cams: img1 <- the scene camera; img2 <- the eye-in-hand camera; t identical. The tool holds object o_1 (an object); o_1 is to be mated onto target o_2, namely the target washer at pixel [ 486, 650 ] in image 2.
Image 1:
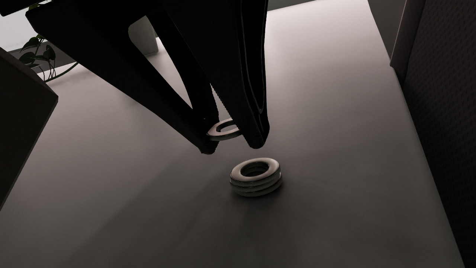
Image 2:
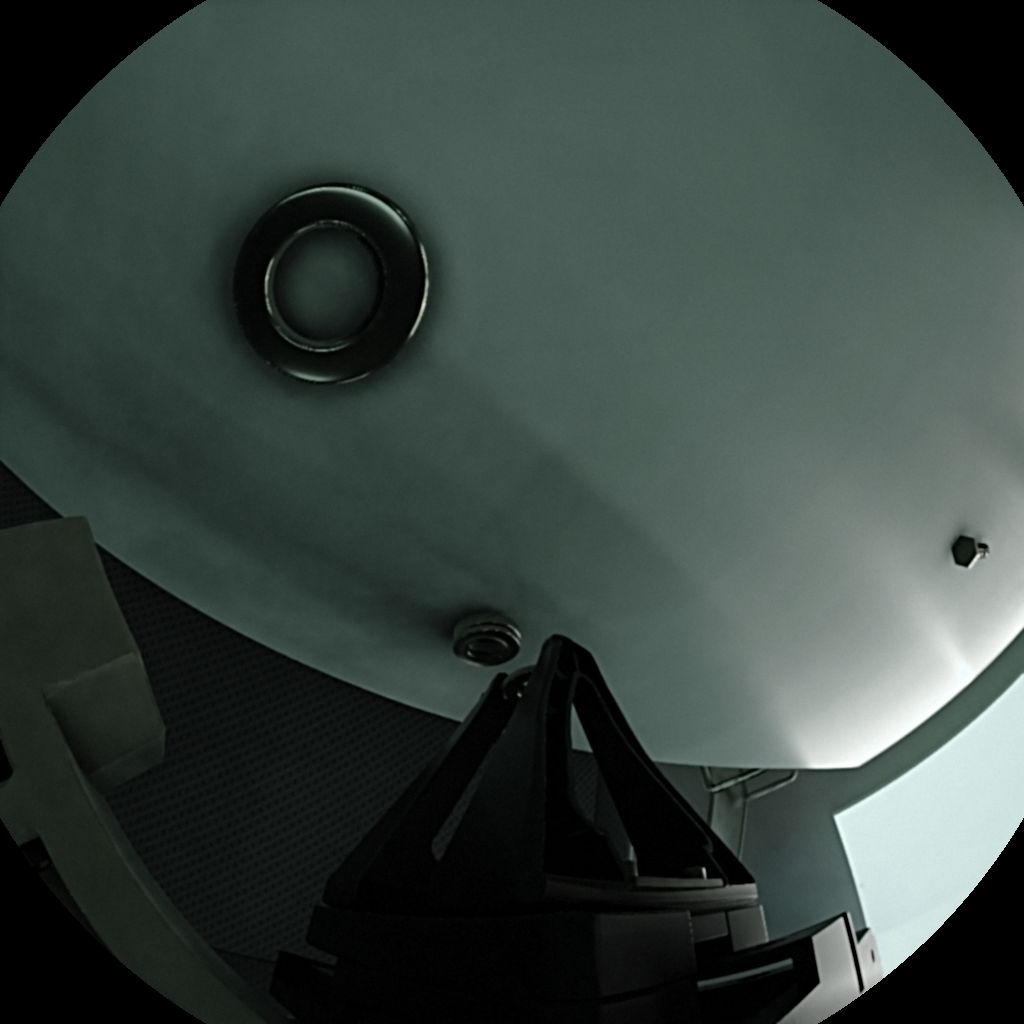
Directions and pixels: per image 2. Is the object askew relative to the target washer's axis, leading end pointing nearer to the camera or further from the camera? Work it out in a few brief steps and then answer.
If it were straight, the object would be seen about 62° from end-on
It's seen about 59° from end-on
Its tail end leans 62 - 59 = 3° nearer to the camera, so its leading end points further from the camera
=> further
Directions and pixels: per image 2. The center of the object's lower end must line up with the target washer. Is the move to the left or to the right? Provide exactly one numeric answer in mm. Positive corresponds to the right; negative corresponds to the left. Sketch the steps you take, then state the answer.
Leading end at [537, 683], target washer at [486, 650]
Gap along the axis ≈ 13.2 mm
Pushed straight on, it lands at [532, 644]
Its miss has a component of 46.3 px to the right
Scale that way ≈ 3.48 px/mm
Offset = 46.3 / 3.48 = 13.3 mm
=> -13.3
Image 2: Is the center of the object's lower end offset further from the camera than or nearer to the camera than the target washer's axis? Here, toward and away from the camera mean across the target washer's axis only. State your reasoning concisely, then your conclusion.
Image 2: leading end at [537, 683], target washer at [486, 650]
Image 1: leading end at [230, 130], target washer at [254, 168]
Let g be the gap along the axis, d the offset away from image 2's camera, and s the offset to the right in image 2
s ≈ 13.3 mm
In image 2 it looks 10.0 mm out along the axis: 0.83 g + 0.55 d - 0.04 s = 10.0
In image 1 it looks -5.9 mm across the axis (right is positive): 0.93 d - 0.37 s = -5.9
Solving: g = 13.4 mm, d = -1.1 mm
=> nearer
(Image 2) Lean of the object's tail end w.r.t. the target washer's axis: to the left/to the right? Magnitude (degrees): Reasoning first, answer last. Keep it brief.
Leading end at [537, 683]
10 mm back along its center line: [543, 715]
If it were straight, that would be at [542, 716]
The difference has a component of 0.8 px to the right
At about 3.94 px/mm, that's 0.8 / 3.94 = 0.2 mm
Its tail end leans asin(0.2 / 10) = 1° that way, so its leading end points to the left
=> right, 1 degree
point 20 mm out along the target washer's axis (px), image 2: [489, 711]
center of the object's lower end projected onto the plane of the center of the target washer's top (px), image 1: [237, 159]
